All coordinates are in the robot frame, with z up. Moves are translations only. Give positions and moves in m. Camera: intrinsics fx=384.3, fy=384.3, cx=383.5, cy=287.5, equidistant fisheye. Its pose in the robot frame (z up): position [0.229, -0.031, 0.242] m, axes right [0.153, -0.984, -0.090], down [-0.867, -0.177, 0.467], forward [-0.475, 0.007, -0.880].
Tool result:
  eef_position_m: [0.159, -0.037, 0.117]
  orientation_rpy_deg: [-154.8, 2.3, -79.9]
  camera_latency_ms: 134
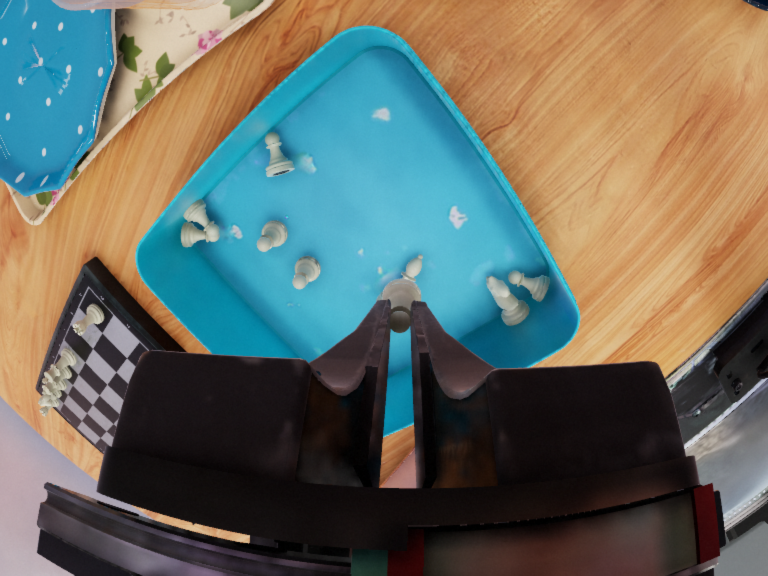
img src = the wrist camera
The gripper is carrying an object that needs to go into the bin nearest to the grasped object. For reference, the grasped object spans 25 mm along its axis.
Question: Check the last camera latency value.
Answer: 134 ms
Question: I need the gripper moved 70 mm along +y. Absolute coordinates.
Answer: [0.159, 0.033, 0.117]
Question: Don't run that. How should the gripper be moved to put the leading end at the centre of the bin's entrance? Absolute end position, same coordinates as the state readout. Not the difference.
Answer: [0.145, -0.010, 0.103]
